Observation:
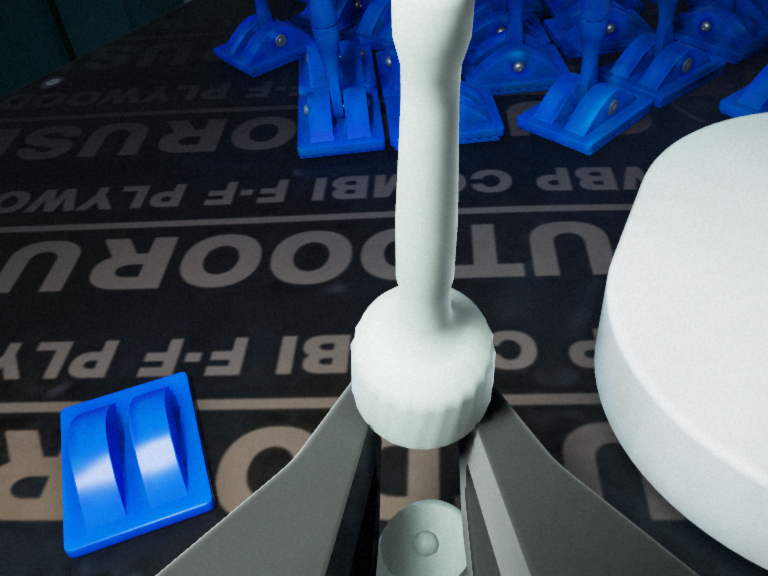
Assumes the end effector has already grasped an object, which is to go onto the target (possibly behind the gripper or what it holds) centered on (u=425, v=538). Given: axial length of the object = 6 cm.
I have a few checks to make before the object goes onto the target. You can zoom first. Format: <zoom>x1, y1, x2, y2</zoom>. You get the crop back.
<zoom>190, 126, 640, 576</zoom>
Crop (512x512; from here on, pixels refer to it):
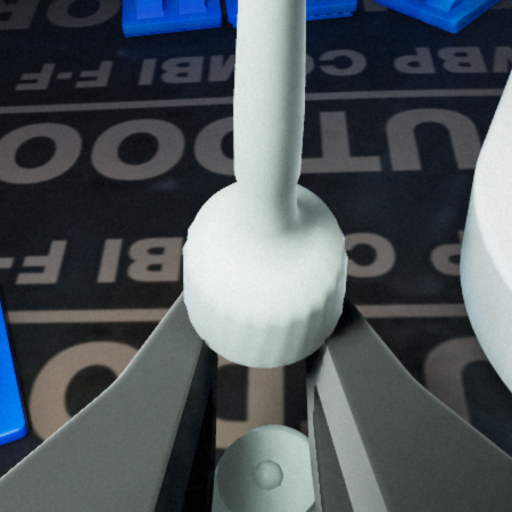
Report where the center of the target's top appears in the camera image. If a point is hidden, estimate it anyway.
(267, 469)
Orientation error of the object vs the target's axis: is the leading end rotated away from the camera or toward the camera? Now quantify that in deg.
Away, 15.6°
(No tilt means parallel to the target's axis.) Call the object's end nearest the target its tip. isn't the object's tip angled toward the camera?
no
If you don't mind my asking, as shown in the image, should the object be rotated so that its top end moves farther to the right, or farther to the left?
Its top end should move 2.2° farther to the left.
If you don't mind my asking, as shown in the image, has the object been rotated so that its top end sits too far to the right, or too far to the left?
Its top end sits 2.2° too far to the right.
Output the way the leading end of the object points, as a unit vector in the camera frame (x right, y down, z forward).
[0.03, 0.53, 0.85]
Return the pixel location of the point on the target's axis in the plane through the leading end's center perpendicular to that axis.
(257, 346)
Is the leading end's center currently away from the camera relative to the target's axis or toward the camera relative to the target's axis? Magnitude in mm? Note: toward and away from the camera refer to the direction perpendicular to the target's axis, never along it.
Away, 7.4 mm
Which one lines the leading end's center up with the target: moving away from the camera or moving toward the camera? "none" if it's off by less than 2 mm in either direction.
Toward
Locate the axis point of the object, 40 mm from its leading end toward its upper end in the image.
(270, 63)
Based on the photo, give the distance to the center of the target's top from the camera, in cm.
11.3 cm
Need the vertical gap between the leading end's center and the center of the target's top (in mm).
26.3 mm
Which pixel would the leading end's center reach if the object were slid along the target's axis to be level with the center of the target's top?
(272, 418)
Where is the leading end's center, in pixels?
(263, 292)
